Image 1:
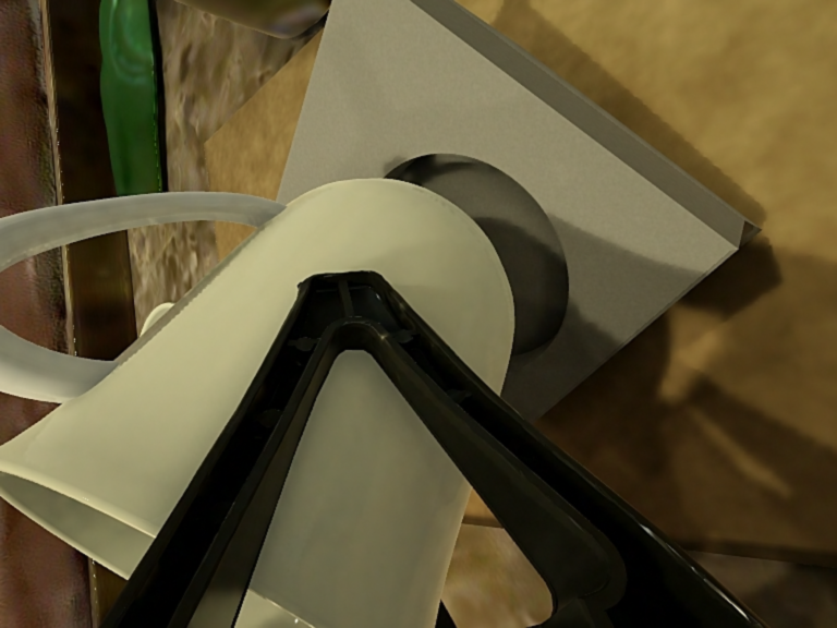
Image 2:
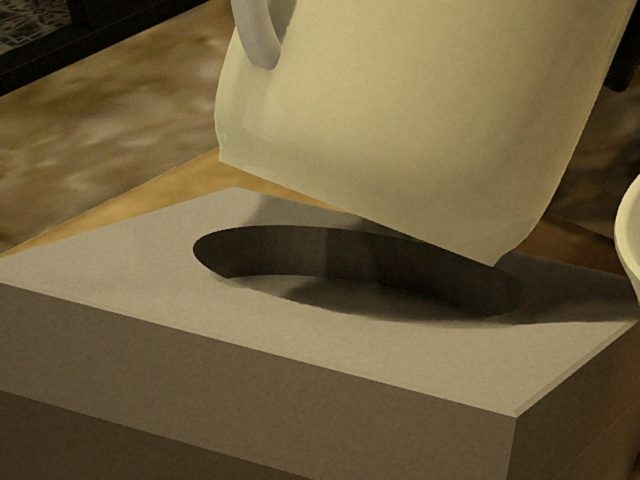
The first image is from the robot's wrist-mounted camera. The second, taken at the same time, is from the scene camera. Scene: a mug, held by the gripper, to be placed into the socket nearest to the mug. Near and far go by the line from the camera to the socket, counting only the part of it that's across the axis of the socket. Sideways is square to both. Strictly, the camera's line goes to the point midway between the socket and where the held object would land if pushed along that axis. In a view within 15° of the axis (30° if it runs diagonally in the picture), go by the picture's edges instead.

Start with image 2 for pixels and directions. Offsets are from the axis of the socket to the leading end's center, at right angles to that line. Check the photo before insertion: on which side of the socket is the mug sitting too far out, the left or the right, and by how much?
The left, 2.9 mm
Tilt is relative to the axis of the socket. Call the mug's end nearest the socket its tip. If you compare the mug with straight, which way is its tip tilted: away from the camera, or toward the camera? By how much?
Toward the camera, 12 degrees
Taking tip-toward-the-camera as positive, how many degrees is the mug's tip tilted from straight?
12 degrees
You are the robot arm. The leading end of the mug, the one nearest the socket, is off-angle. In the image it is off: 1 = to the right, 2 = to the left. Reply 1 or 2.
2
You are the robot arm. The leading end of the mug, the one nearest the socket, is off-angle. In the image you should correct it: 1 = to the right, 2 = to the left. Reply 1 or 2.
1
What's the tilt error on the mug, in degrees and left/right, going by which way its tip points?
13° left
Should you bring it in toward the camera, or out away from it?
Out away from it
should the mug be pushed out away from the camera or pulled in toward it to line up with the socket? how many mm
pushed out away from the camera, 9.6 mm
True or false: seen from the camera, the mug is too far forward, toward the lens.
True
